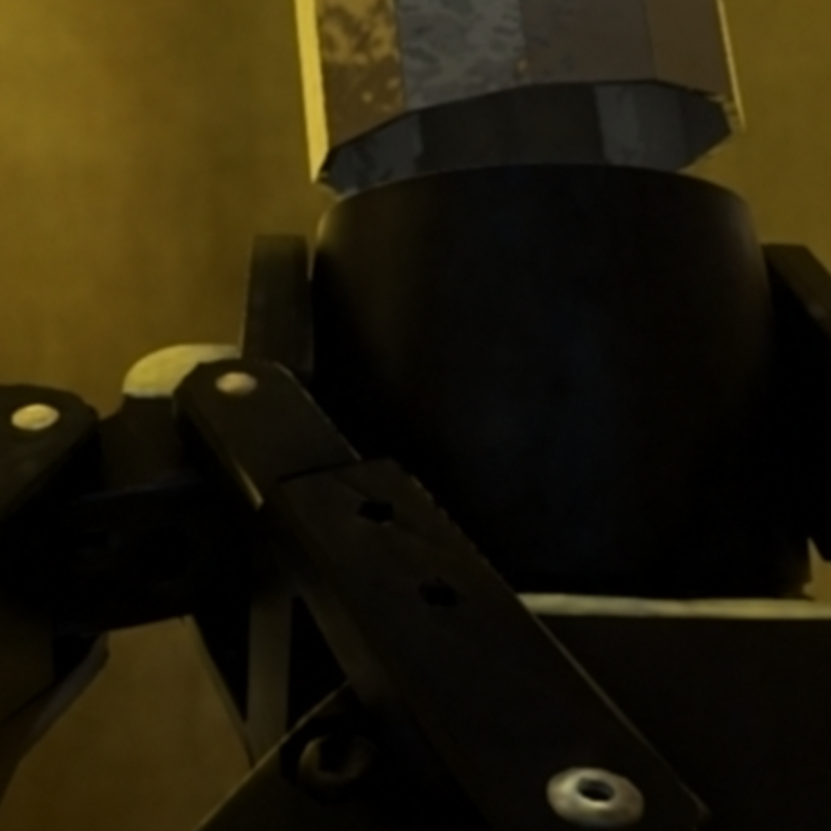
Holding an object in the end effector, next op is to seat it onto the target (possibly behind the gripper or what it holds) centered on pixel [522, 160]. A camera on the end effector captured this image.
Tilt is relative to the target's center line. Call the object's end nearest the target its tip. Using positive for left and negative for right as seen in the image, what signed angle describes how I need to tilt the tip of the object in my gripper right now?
6°
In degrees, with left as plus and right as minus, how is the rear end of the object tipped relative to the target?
+6°
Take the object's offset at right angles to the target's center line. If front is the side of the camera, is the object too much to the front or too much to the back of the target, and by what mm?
Too much to the back, 6.2 mm.
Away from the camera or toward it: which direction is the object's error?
Away from the camera.
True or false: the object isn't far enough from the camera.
False
